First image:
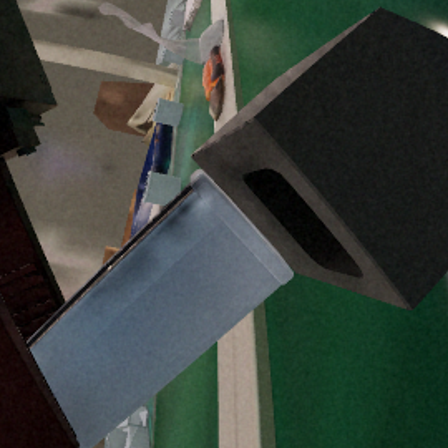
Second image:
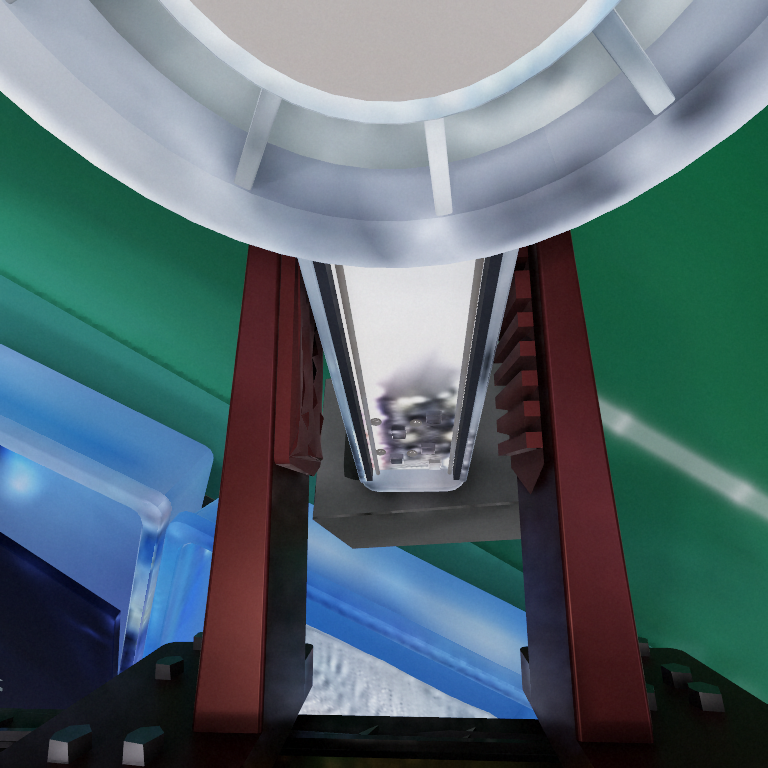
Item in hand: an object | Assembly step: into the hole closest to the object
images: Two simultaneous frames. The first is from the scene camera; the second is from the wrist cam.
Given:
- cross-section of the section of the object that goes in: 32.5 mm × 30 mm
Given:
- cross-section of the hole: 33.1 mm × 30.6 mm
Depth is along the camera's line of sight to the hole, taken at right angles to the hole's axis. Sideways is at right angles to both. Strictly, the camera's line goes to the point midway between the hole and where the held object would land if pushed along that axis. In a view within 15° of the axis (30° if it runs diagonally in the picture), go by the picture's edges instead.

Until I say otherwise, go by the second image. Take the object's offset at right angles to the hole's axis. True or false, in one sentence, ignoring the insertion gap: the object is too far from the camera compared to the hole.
False, it is not too far from the camera.
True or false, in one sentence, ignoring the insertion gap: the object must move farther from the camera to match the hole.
True, it must move farther from the camera.
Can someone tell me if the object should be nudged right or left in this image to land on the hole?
It should be nudged left.
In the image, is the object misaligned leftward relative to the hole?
No
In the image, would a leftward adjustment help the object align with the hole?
Yes
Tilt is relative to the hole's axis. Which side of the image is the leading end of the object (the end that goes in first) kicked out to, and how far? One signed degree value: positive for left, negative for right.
11°
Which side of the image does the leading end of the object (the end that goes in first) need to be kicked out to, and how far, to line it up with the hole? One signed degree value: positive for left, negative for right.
-11°
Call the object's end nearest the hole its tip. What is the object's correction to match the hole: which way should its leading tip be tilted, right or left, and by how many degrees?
Right, 11 degrees
